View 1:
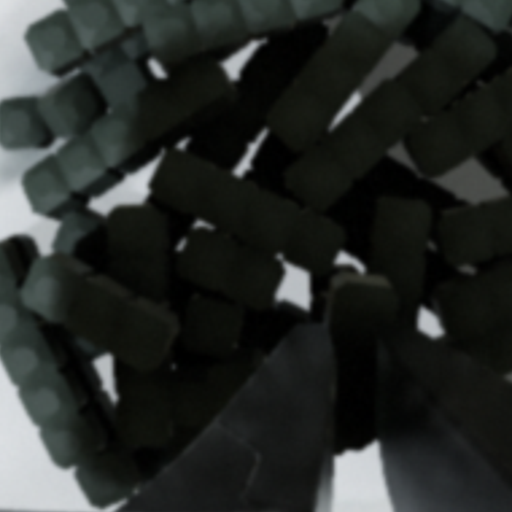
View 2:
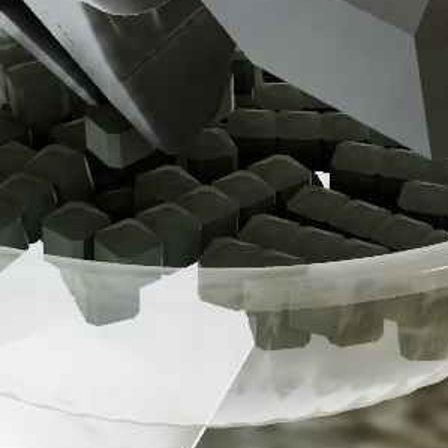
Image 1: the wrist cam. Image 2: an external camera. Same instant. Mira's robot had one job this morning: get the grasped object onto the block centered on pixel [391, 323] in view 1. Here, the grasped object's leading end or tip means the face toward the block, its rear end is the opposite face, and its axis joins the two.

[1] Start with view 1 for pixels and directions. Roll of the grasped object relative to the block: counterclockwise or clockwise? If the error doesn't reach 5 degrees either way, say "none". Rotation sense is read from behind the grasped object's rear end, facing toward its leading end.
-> none
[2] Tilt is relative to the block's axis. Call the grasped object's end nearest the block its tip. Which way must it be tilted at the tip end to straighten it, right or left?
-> right
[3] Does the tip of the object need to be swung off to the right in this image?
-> Yes.
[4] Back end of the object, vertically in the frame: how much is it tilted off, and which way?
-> 6°, down
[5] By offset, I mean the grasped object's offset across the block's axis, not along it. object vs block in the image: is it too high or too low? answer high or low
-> low
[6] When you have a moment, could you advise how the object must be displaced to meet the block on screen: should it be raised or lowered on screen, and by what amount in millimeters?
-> Raised, 2.4 mm
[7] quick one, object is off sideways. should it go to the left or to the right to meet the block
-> to the right
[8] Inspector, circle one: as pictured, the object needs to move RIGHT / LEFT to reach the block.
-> Right
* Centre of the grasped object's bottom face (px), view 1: (348, 354)
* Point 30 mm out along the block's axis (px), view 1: (425, 367)
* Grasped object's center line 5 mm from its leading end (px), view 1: (352, 366)
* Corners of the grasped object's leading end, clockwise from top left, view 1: (331, 269), (393, 277), (363, 434), (304, 427)
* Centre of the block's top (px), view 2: (206, 199)
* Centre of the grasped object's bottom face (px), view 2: (161, 127)
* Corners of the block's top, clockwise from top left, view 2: (88, 229), (282, 146), (317, 170), (123, 257)
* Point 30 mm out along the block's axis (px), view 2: (209, 31)
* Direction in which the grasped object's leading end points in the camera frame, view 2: [-0.04, 0.77, 0.64]
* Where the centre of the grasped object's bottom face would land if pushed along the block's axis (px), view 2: (161, 186)
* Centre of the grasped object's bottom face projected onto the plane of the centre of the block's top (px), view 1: (342, 339)
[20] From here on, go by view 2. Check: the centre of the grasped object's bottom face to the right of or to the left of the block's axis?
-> Left
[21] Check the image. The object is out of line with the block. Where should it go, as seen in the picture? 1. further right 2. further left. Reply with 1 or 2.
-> 1
